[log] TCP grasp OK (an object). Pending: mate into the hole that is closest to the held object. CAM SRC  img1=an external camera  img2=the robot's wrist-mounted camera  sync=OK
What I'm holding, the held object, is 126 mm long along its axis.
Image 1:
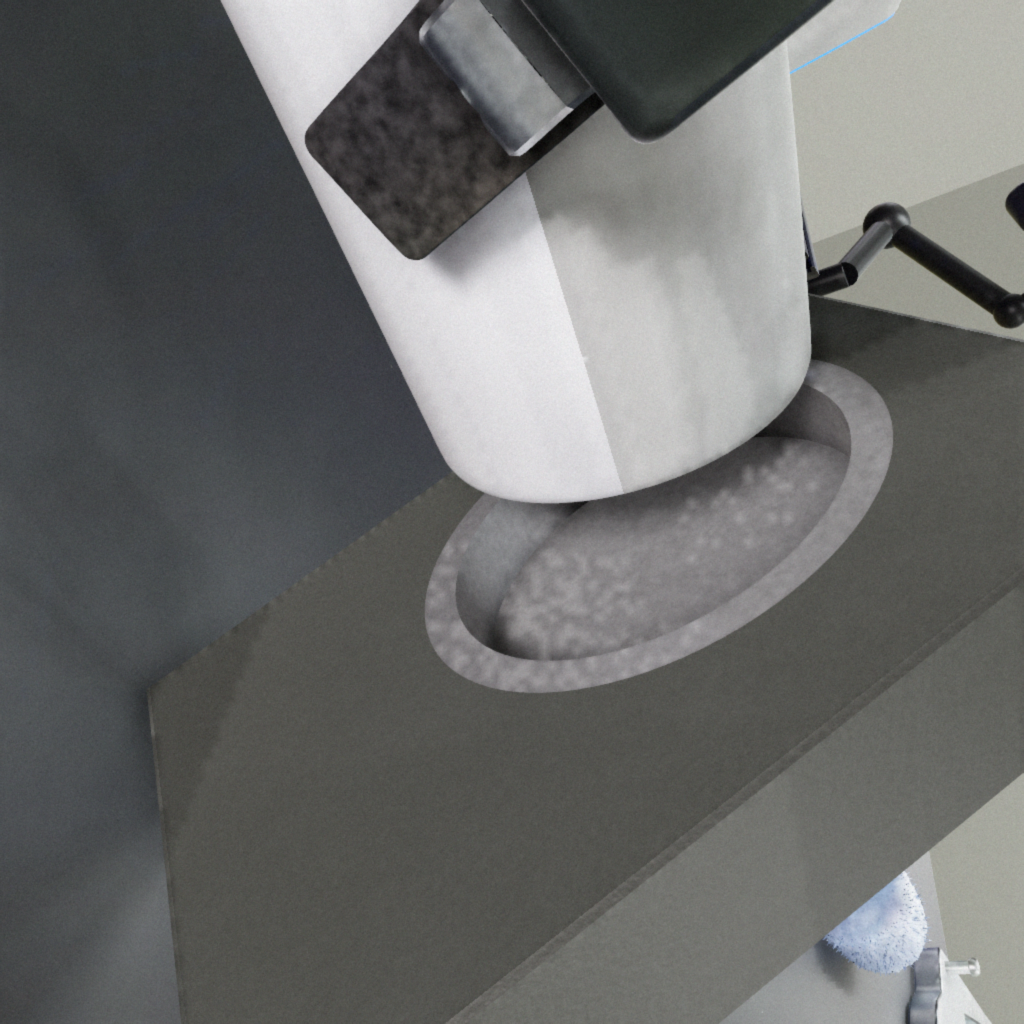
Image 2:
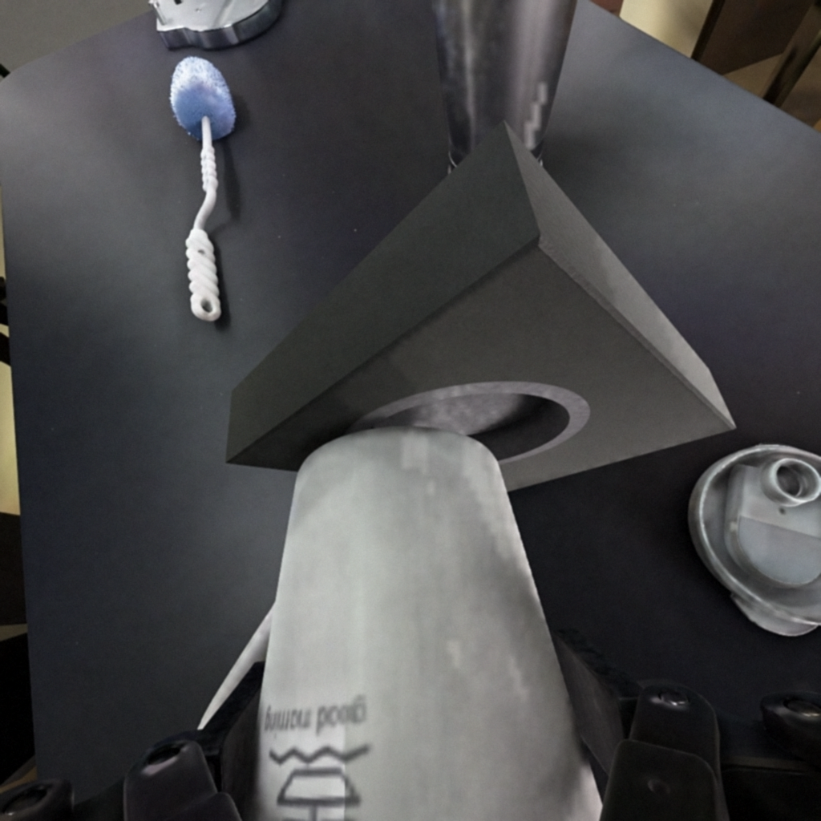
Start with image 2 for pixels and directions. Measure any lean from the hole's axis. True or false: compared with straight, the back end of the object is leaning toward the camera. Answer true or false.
true

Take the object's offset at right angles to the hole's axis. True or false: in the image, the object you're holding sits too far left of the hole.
True

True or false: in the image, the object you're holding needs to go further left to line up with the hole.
False

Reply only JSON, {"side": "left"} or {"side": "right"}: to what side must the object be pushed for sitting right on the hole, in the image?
{"side": "right"}

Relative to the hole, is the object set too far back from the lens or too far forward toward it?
Too far back from the lens, 4.6 mm.

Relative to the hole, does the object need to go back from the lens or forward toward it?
Forward toward the lens, 4.6 mm.

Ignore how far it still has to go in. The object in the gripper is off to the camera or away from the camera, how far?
Away from the camera, 4.6 mm.
